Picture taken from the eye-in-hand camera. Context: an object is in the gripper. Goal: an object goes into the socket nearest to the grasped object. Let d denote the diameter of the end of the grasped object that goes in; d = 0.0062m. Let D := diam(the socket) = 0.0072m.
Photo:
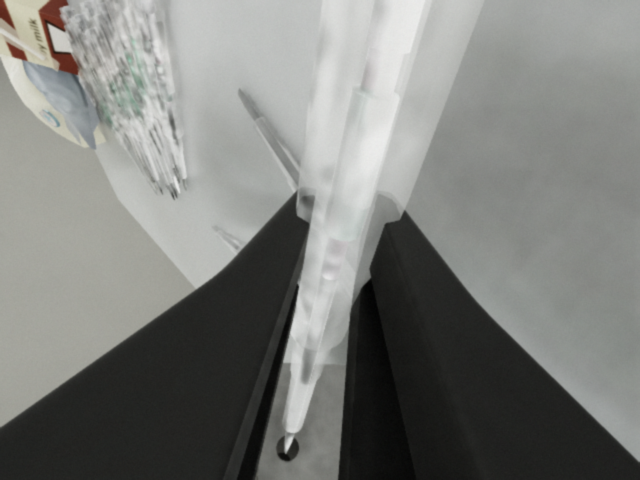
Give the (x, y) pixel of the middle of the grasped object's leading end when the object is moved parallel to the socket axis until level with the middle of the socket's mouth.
(286, 448)

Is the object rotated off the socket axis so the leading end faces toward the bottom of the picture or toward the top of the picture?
down

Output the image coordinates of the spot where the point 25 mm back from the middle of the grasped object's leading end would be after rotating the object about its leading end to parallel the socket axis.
(292, 430)

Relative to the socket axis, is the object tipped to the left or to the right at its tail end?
right

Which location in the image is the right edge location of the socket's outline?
(299, 448)

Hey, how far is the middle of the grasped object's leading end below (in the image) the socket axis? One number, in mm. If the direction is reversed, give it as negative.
0.0

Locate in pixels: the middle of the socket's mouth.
(287, 448)

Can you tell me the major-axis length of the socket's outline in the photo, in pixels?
26

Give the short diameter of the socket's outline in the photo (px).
23

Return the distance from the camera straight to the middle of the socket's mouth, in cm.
13.7 cm

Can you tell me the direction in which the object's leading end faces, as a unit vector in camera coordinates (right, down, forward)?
[-0.16, 0.76, 0.62]

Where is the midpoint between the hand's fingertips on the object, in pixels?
(339, 214)

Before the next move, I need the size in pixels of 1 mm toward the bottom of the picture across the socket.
3.6

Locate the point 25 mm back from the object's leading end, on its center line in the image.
(296, 408)

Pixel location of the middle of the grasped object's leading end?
(286, 446)
